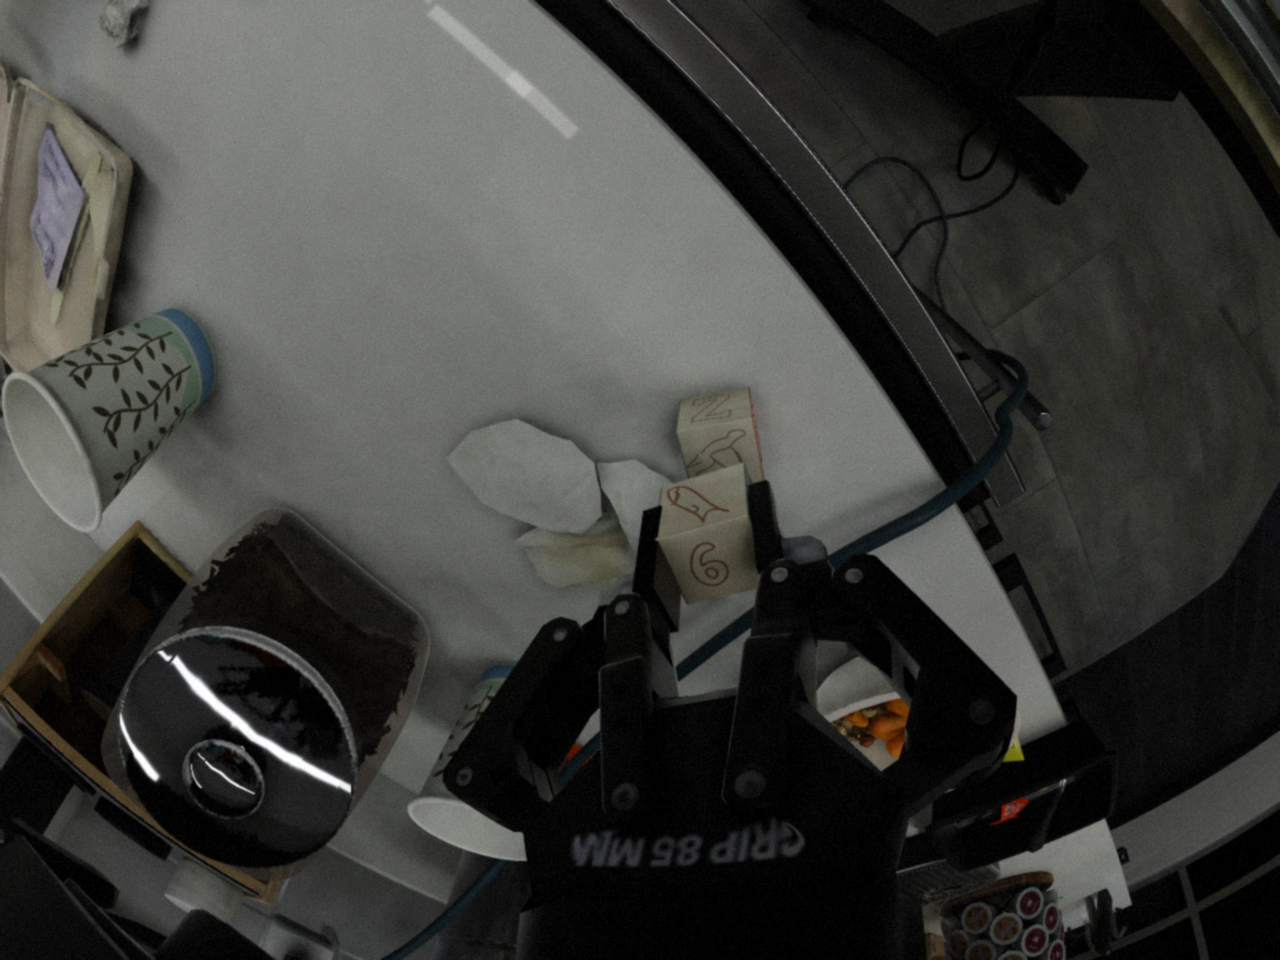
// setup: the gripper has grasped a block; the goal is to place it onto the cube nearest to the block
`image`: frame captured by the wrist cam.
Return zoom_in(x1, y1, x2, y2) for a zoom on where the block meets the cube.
zoom_in(620, 340, 860, 580)
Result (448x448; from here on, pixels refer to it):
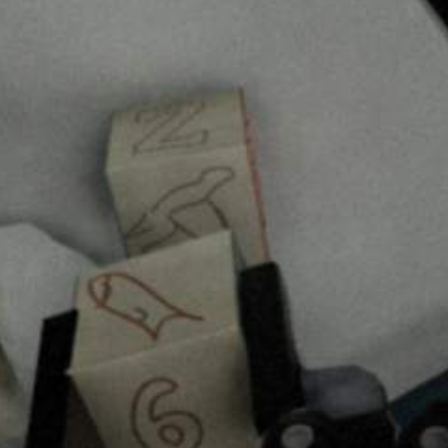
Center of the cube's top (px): (189, 218)
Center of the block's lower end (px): (180, 313)
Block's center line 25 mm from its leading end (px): (179, 399)
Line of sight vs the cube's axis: 31°
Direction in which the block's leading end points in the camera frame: [0.11, -0.55, 0.83]
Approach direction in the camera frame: [0.12, -0.55, 0.82]
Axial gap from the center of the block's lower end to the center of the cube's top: 31 mm
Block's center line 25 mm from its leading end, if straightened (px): (178, 400)
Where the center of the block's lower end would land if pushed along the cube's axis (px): (181, 225)

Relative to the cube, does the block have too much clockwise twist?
No.

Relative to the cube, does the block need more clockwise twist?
Yes.

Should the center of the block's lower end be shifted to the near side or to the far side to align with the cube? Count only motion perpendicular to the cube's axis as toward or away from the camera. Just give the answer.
Near side

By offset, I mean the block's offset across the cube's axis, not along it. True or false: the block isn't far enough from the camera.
False

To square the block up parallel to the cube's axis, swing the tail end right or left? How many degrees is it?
Left, 1°

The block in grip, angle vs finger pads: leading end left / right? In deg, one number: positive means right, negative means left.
0

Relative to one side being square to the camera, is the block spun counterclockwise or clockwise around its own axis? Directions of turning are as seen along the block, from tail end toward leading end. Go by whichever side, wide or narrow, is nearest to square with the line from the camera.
Counterclockwise
